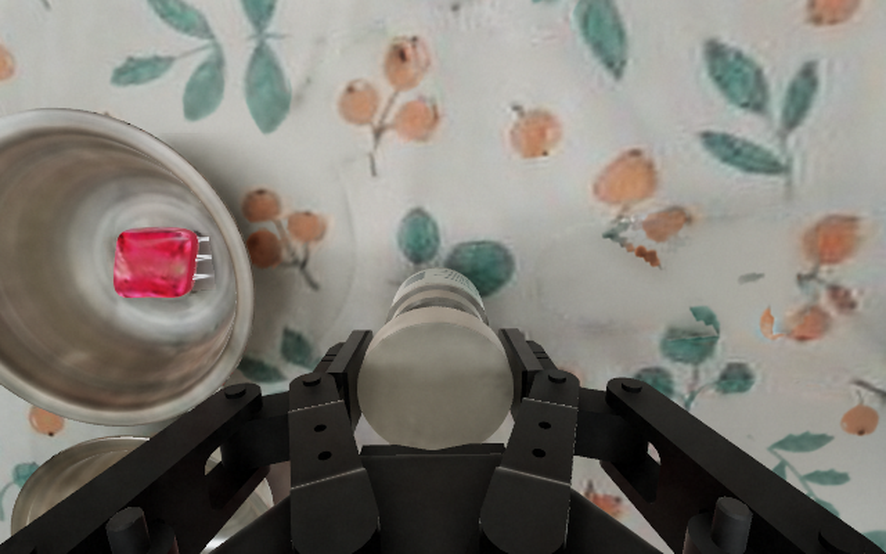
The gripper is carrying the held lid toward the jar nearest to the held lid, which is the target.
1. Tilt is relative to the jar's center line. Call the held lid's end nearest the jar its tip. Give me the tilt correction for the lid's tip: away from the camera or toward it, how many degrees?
Away from the camera, 5°
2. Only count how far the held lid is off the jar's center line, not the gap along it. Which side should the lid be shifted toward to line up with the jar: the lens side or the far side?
the far side
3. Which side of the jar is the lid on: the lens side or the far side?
the lens side
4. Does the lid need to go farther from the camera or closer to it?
Farther from the camera, by 1.7 mm.
